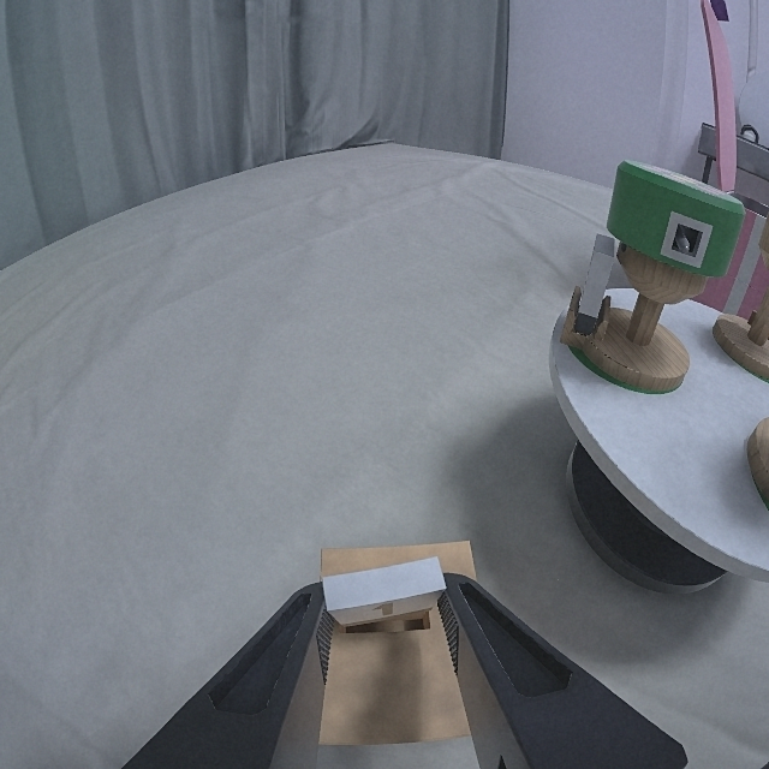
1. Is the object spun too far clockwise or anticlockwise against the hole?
anticlockwise

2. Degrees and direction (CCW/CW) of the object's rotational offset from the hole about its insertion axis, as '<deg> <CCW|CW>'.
8 CCW

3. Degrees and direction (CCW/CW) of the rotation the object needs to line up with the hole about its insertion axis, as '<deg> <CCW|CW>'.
8 CW

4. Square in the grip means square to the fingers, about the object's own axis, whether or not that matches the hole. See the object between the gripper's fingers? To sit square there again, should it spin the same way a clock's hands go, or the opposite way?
It should spin the same way as a clock's hands, by 8°.

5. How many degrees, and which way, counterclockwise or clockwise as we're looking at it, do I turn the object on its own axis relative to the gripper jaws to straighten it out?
8 degrees clockwise

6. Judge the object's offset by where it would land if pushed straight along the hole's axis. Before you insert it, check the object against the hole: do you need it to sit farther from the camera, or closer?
Closer

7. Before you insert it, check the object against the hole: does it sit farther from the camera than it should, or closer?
Farther

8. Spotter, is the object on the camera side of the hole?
No

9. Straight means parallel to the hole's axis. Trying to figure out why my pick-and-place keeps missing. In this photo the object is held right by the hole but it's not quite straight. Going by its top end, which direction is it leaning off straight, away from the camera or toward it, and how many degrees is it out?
Toward the camera, 9°

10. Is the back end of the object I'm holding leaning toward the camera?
Yes.
